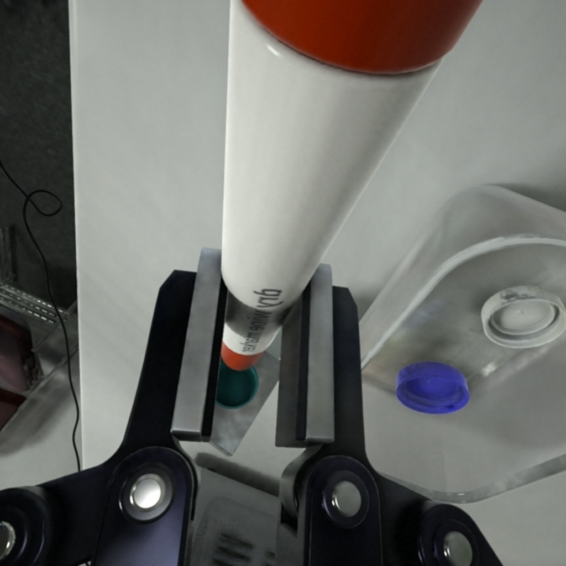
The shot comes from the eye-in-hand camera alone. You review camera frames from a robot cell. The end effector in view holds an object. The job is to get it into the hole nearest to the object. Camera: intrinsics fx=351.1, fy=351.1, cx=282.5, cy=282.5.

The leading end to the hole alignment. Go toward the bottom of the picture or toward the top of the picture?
Down
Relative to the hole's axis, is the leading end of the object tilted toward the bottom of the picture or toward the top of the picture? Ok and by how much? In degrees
3° up
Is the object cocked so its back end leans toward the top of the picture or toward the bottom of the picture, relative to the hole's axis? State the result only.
Down
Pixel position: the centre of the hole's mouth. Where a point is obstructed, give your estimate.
(233, 381)
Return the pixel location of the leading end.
(240, 351)
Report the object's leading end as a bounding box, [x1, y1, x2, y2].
[221, 332, 259, 370]
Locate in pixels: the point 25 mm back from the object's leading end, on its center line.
(245, 335)
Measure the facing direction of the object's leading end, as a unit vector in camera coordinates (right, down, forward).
[-0.17, 0.39, 0.90]
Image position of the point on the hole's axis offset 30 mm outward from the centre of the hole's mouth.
(238, 364)
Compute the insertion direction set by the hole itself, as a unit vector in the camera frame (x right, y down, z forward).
[-0.18, 0.43, 0.88]
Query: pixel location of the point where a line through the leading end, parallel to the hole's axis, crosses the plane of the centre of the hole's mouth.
(240, 353)
